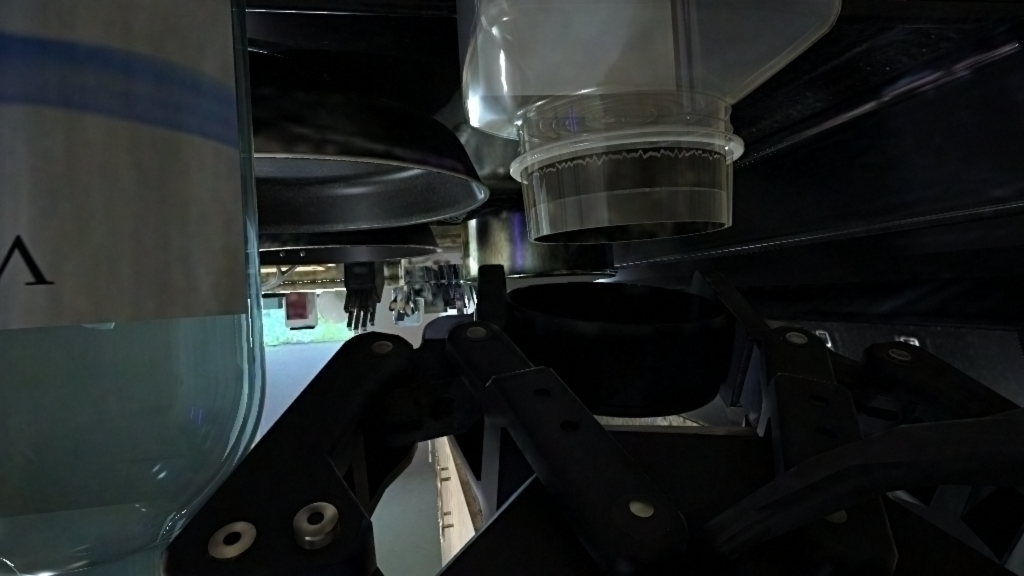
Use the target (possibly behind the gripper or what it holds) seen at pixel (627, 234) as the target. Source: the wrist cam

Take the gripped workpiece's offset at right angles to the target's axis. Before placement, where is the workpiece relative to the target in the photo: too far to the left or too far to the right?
It's too far to the left.
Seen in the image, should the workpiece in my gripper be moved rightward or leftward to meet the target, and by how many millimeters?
Rightward, 4.7 mm
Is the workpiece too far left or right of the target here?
left
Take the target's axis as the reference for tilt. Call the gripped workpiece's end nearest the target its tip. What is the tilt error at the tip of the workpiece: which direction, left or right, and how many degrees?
Right, 7°
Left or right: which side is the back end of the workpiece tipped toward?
Left
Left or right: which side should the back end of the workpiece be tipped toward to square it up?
Right
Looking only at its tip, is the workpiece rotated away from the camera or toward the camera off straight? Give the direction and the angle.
Toward the camera, 10°
